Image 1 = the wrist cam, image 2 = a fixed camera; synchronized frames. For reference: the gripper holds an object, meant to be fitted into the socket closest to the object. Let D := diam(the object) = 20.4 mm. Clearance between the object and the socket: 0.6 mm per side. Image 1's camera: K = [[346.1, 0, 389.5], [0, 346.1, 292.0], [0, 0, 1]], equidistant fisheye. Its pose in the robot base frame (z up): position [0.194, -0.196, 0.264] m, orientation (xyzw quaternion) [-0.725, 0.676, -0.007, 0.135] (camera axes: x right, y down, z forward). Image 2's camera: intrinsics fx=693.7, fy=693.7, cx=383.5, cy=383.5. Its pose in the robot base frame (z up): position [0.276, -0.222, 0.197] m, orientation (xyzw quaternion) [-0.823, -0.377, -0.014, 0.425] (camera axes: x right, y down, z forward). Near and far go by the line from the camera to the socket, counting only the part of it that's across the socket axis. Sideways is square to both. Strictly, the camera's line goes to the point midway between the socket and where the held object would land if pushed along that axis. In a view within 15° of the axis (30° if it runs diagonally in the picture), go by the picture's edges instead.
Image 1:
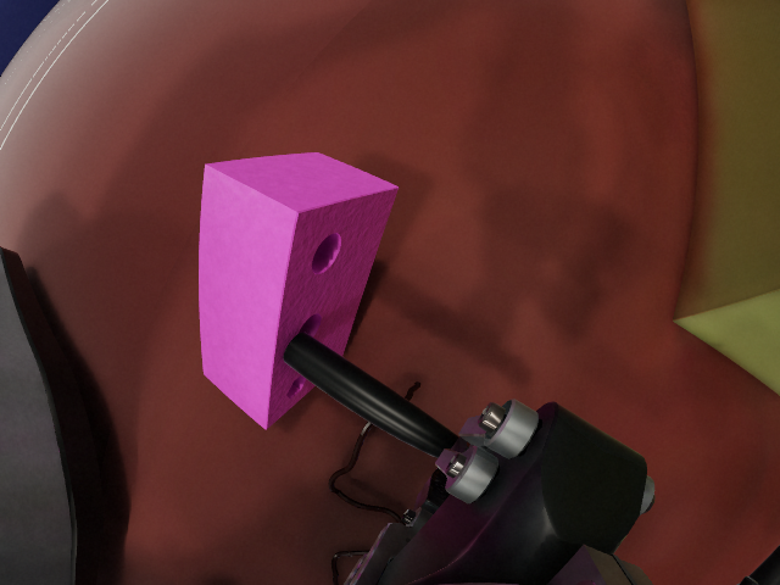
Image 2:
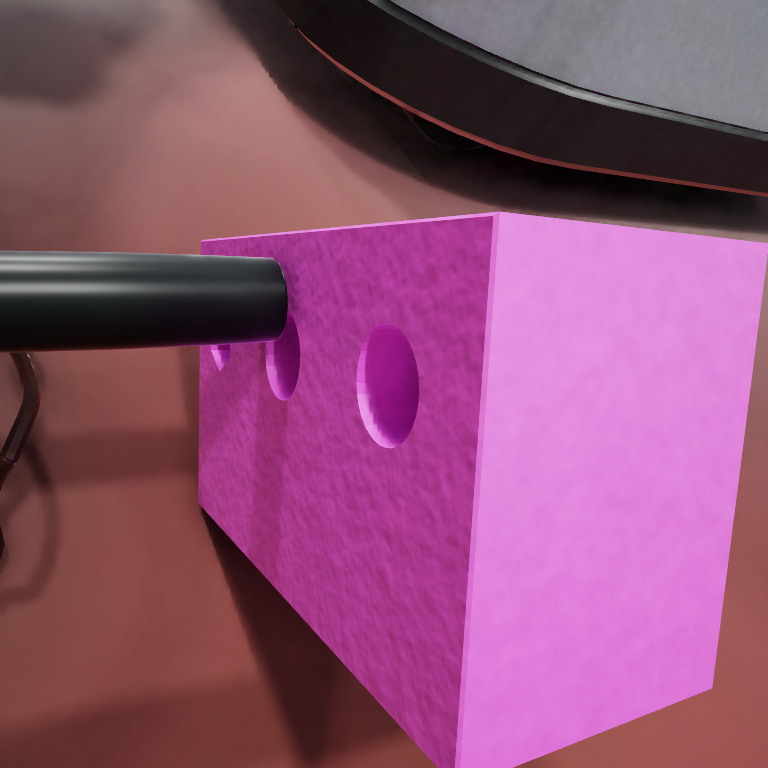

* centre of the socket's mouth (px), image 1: (308, 330)
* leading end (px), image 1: (294, 346)
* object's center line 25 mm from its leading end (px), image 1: (332, 373)
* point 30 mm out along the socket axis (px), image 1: (353, 360)
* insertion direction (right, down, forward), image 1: [-0.84, -0.48, 0.25]
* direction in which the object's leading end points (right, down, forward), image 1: [-0.84, -0.50, 0.20]
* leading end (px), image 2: (274, 299)
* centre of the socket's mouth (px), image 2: (281, 354)
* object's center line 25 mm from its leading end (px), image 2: (165, 300)
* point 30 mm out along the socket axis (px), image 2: (149, 355)
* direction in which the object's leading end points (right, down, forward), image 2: [0.89, -0.06, 0.46]
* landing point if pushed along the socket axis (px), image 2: (277, 300)
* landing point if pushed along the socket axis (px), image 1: (293, 345)
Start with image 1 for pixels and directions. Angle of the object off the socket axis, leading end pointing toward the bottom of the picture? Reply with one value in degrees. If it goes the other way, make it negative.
0.0
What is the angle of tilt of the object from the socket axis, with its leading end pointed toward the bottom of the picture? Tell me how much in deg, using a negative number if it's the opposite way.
0.0
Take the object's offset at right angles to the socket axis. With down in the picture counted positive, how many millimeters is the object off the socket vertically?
11.6 mm
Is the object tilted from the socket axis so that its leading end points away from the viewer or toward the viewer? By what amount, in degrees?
toward, 3.2 deg
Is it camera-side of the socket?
Yes.
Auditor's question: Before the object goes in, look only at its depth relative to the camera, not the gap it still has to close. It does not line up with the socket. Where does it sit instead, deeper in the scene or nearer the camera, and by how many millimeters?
Nearer the camera, 5.8 mm
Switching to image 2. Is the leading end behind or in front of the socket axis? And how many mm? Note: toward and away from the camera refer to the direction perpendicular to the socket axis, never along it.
behind, 2.6 mm
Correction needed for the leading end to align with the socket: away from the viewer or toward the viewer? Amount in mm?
toward, 2.6 mm
